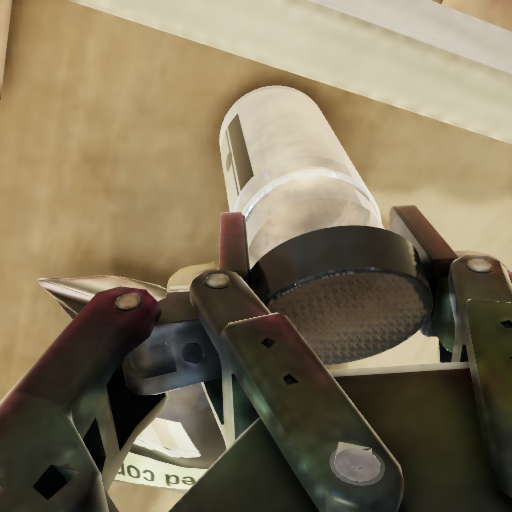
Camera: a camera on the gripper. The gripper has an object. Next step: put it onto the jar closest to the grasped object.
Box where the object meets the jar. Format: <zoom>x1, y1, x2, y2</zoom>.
<zoom>190, 120, 470, 400</zoom>
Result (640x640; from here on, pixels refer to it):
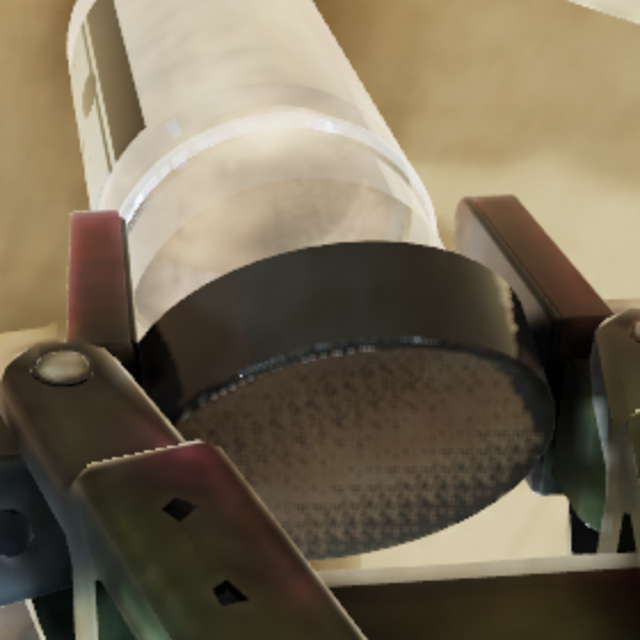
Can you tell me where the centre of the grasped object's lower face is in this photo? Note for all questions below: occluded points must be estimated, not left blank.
(323, 369)
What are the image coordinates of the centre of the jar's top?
(292, 327)
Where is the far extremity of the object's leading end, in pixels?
(361, 461)
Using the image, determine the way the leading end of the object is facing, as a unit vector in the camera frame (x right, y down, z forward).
[-0.10, -0.79, 0.60]
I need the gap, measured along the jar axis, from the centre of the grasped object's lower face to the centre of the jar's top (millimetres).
10.1
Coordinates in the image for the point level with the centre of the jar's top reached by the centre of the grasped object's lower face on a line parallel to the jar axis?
(305, 318)
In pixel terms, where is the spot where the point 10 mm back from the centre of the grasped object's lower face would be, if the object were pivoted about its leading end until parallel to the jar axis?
(343, 425)
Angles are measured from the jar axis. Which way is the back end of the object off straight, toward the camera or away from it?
Away from the camera, by 19°.
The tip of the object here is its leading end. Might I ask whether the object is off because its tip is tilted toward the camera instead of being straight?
Yes
